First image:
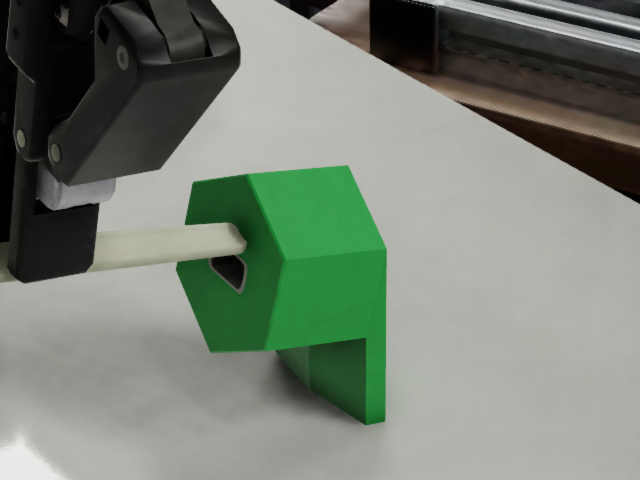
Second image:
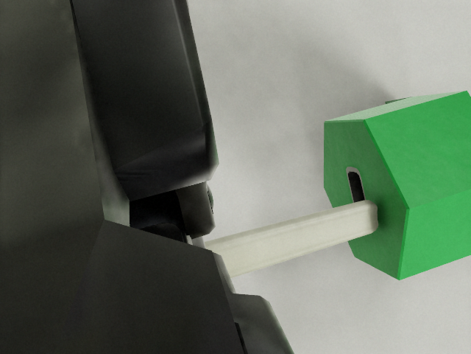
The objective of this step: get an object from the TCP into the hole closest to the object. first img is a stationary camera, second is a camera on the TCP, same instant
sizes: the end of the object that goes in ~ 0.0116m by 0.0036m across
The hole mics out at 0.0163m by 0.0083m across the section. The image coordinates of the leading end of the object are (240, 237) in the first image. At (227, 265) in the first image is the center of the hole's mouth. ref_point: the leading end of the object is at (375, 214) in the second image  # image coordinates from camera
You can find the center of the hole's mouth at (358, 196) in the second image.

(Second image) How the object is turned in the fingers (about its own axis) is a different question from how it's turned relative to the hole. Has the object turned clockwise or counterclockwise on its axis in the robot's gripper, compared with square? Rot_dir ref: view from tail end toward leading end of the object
Clockwise

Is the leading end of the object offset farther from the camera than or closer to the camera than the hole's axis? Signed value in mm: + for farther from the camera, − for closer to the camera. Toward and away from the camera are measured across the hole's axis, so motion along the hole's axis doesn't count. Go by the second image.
-9.2

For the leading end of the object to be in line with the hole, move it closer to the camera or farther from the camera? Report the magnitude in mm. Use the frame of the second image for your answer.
9.2 mm farther

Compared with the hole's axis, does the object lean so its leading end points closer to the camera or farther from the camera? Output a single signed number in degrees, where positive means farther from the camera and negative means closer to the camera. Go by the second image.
0

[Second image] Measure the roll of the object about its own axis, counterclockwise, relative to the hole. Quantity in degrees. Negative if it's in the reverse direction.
-16

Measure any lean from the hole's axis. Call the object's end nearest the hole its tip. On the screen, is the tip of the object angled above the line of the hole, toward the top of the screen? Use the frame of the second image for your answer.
No
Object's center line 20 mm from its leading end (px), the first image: (177, 243)
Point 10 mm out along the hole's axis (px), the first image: (197, 268)
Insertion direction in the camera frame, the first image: [0.81, -0.09, 0.57]
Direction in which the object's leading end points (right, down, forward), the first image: [0.83, -0.08, 0.55]
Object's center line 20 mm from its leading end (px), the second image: (313, 232)
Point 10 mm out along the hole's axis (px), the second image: (329, 205)
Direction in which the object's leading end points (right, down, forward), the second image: [0.95, -0.25, 0.20]
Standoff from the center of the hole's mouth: 0.6 mm
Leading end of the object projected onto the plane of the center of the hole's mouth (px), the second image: (377, 214)
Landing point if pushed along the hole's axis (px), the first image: (242, 237)
